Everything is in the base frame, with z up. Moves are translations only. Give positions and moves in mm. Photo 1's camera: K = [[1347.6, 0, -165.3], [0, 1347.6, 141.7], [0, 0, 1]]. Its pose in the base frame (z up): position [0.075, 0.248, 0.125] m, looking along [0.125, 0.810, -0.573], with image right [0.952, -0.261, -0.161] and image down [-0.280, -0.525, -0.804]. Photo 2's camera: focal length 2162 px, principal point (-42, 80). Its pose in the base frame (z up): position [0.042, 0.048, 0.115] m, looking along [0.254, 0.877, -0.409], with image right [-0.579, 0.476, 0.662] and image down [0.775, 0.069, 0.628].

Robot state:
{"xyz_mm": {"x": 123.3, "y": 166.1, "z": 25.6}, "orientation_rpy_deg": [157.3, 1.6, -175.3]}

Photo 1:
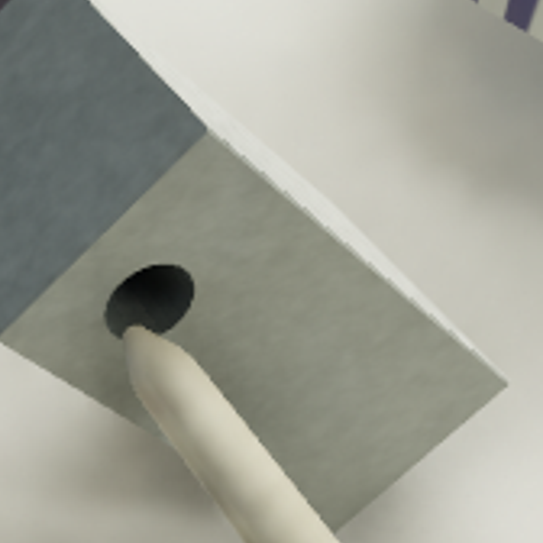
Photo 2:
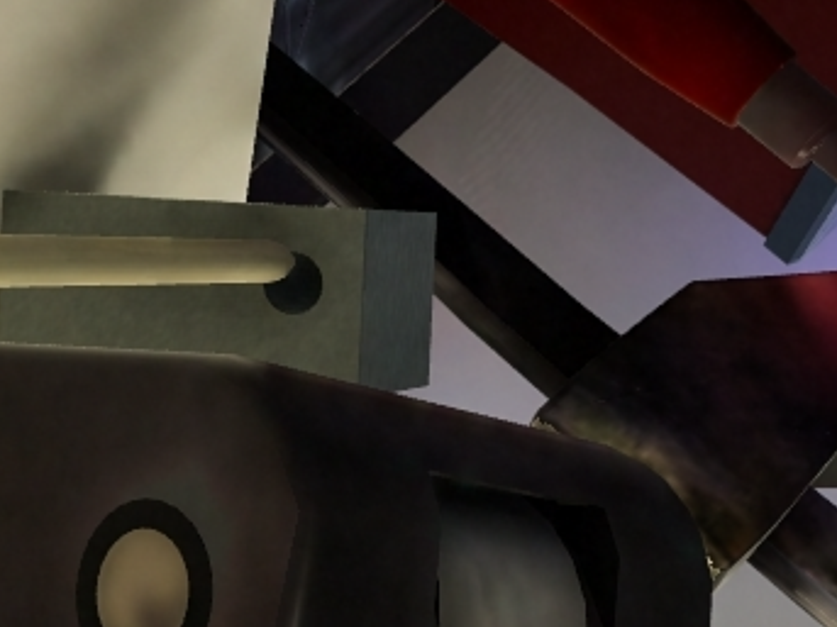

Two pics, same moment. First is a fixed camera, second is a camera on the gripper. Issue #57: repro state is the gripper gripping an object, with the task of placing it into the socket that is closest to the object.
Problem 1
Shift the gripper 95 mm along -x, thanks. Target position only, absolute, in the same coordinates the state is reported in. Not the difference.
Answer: {"x": 28.3, "y": 166.1, "z": 25.6}
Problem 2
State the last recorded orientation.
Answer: [157.3, 1.6, -175.3]
